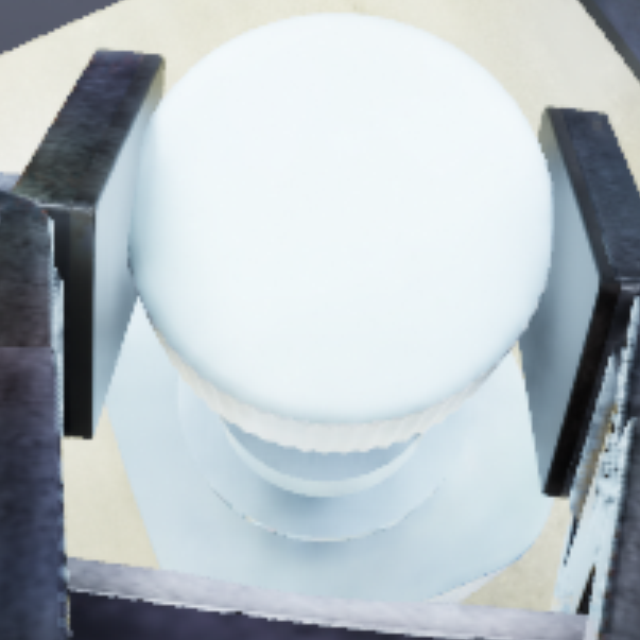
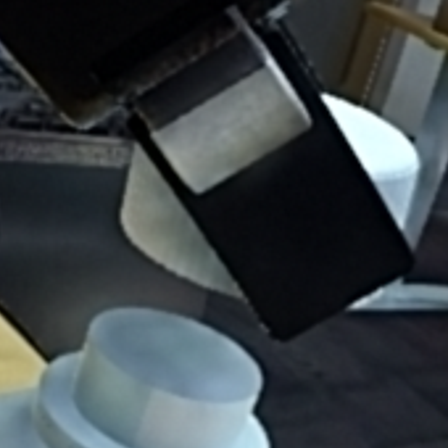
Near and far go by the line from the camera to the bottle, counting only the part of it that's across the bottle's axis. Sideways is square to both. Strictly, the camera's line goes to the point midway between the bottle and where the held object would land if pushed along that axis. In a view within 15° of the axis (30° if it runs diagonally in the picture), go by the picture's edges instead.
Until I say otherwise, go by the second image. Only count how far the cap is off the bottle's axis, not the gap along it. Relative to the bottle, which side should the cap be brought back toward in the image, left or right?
Left
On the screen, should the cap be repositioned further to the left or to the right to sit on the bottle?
It should be repositioned further to the left.
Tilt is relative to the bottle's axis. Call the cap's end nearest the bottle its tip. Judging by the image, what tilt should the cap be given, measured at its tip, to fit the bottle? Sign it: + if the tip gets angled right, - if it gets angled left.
-5°
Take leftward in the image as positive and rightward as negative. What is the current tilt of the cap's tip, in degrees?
-5°
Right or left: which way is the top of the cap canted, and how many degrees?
Left, 5 degrees
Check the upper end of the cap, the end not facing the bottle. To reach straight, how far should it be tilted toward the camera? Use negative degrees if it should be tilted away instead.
-3°
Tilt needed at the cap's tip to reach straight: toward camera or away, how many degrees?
Toward, 3°
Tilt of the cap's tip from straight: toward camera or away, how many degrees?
Away, 3°
